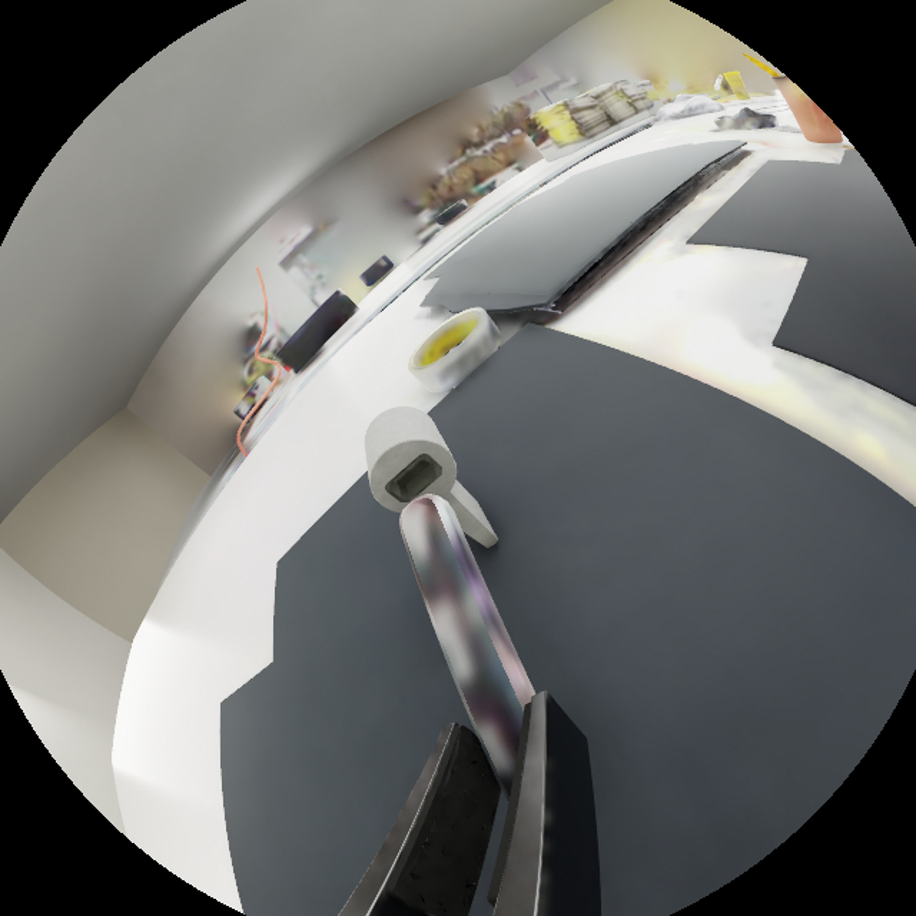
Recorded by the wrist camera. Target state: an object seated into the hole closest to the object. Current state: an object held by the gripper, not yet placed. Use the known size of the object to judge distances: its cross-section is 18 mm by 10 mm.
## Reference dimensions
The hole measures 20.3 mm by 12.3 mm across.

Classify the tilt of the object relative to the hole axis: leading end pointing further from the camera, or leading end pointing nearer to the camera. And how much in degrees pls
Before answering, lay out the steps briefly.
If it were straight, the object would be seen about 39° from end-on
It's seen about 58° from end-on
Its rear end leans 58 - 39 = 19° further from the camera, so its leading end points nearer to the camera
Answer: 19° nearer

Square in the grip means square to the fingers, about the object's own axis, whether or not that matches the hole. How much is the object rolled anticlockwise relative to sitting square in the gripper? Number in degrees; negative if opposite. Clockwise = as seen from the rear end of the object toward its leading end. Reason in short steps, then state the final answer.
Across its leading end, its midline runs from (407, 511) to (434, 493)
Square in the fingers, that would run from (407, 511) to (433, 493)
So it's rolled about 2° clockwise
Answer: -2

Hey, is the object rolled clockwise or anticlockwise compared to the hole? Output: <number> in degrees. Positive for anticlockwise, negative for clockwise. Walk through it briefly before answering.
Across its leading end, its midline runs from (407, 511) to (434, 493)
Matched to the hole, that would run from (407, 511) to (434, 493)
So it's rolled about 0°
Answer: 0

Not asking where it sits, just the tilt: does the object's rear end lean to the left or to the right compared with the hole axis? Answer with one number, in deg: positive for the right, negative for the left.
1

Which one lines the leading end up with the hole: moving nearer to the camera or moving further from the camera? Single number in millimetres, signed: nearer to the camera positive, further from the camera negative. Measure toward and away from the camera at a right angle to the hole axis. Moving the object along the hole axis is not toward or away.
-7.3

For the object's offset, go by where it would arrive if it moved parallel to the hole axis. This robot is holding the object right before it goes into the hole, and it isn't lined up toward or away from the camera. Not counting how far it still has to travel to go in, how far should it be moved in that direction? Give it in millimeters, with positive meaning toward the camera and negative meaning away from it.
-7.3 mm

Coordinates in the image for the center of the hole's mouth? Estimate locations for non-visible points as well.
(414, 479)

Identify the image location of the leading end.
(420, 502)

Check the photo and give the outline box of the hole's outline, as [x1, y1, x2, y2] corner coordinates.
[389, 457, 438, 499]

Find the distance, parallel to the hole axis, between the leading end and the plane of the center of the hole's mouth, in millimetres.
24.3 mm

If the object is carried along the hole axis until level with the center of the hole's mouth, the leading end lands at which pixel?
(408, 466)
